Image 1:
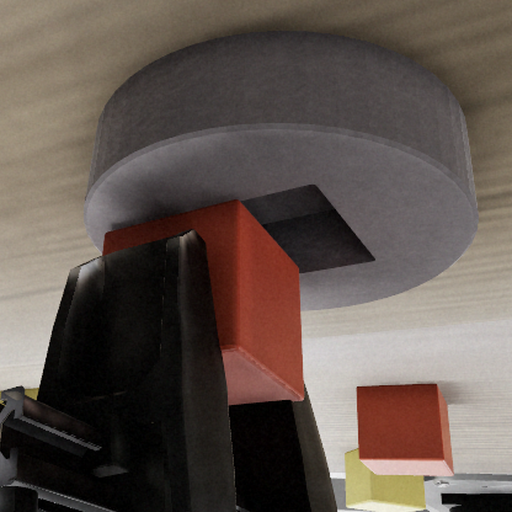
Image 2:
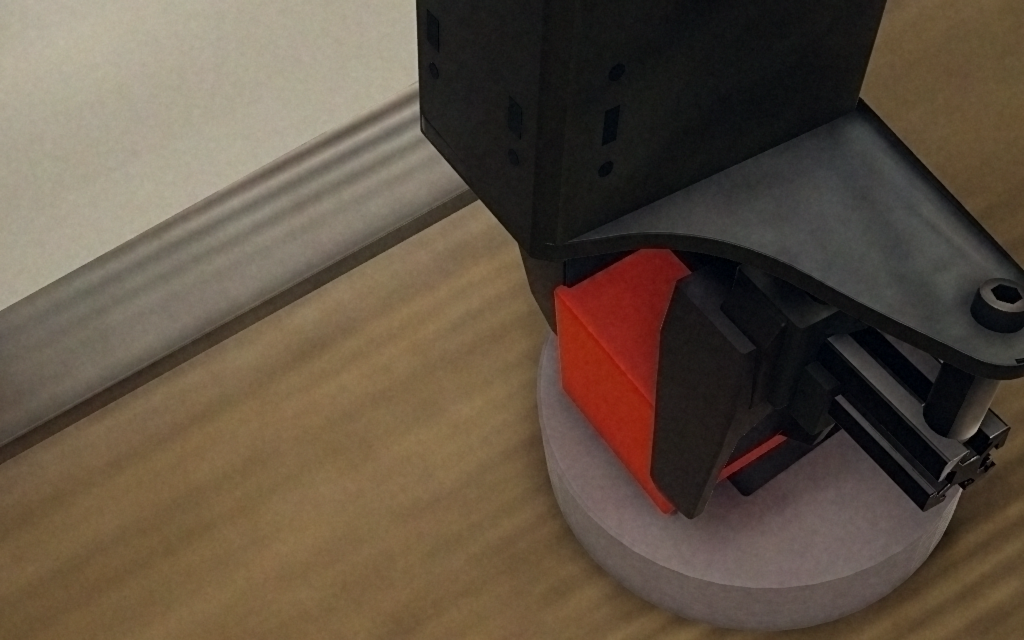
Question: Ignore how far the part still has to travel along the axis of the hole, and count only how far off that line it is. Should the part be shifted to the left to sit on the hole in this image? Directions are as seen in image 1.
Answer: No

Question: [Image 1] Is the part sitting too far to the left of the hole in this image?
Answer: Yes

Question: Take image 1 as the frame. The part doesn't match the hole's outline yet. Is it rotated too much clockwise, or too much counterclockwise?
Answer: It's rotated too much clockwise.

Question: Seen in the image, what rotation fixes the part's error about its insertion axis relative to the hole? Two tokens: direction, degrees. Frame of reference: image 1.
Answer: anticlockwise 2

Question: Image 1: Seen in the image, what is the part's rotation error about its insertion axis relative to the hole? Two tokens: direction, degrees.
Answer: clockwise 2

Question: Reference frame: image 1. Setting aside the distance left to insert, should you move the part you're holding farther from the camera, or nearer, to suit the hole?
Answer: Nearer

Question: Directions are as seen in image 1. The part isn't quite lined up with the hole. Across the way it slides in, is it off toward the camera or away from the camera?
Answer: away

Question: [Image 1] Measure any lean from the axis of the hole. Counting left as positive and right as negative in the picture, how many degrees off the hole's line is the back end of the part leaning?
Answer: -2°

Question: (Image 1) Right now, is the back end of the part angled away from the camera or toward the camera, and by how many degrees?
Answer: Toward the camera, 2 degrees
